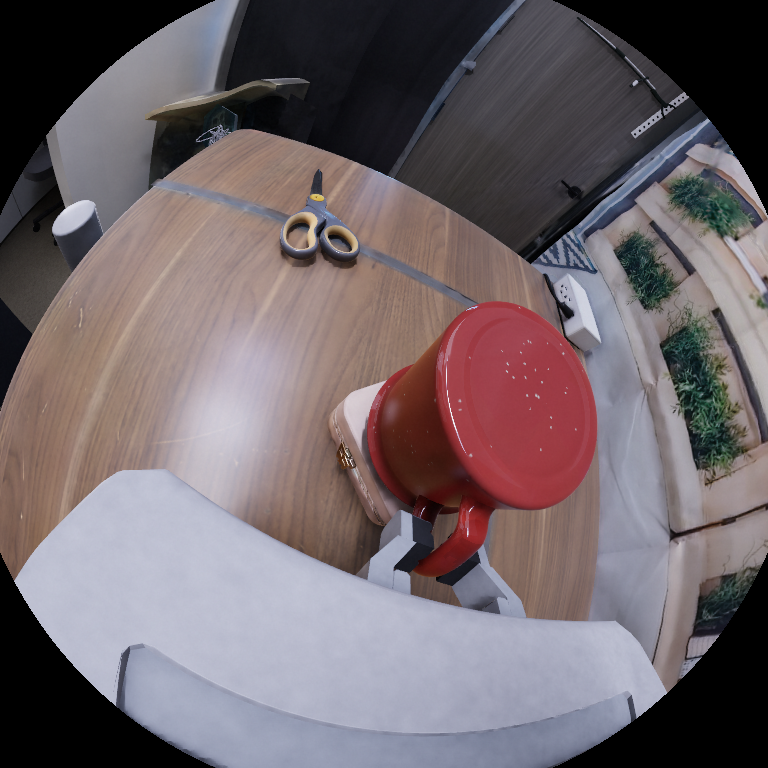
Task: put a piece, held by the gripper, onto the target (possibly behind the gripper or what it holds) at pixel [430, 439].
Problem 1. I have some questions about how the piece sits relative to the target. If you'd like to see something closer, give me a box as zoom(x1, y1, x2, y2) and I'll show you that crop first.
zoom(240, 260, 690, 710)
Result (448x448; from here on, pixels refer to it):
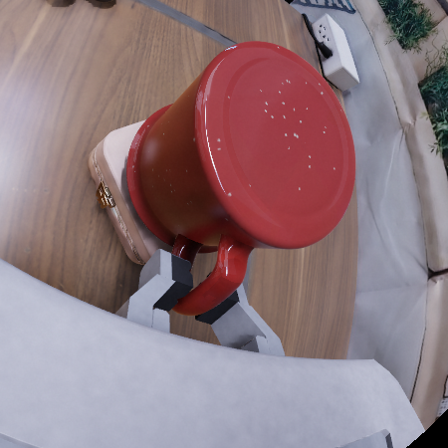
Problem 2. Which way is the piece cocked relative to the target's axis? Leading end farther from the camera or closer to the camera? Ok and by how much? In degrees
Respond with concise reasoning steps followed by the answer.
Leading end at x=202, y=174
50 mm back along its center line: x=251, y=154
If it were straight, that would be at x=264, y=151
The difference has a component of 11.9 px closer to the camera
At about 1.39 px/mm, that's 11.9 / 1.39 = 8.6 mm
Its tail end leans asin(8.6 / 50) = 10° that way, so its leading end points farther from the camera
=> 10° farther
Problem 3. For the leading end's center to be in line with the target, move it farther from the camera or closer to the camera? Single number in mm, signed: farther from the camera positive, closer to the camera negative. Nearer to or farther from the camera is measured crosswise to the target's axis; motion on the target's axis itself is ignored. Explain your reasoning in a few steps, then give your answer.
Leading end at x=202, y=174, target at x=189, y=178
Gap along the axis ≈ 26.8 mm
Pushed straight on, it lands at x=179, y=182
Its miss has a component of 10.9 px closer to the camera
Scale that way ≈ 1.21 px/mm
Offset = 10.9 / 1.21 = 9.0 mm
=> +9.0
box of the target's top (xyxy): [107, 105, 252, 267]
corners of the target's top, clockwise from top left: x=107, y=140, x=205, y=105, x=252, y=206, x=166, y=267
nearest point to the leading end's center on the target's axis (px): x=213, y=169
